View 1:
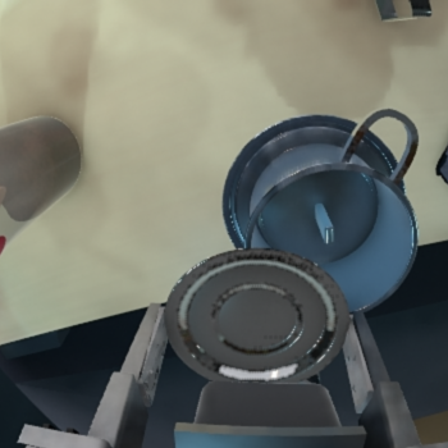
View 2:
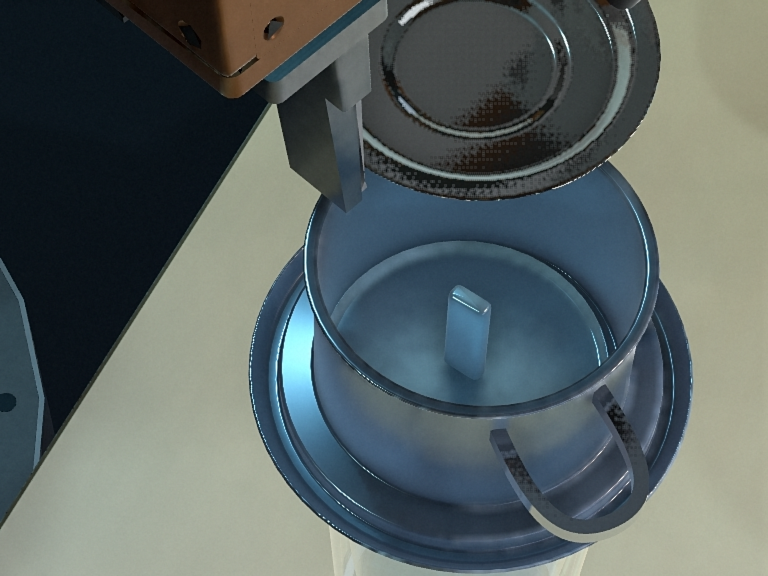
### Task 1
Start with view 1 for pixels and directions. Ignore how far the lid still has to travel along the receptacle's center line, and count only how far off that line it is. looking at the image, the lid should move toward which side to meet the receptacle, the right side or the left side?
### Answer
the right side
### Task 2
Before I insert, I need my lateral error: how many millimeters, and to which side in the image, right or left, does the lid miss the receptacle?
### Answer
34.8 mm, left
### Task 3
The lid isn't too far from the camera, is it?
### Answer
Yes, it is.
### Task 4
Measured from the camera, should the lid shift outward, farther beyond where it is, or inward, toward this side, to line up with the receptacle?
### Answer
Inward
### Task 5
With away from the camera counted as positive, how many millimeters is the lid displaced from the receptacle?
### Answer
22.1 mm
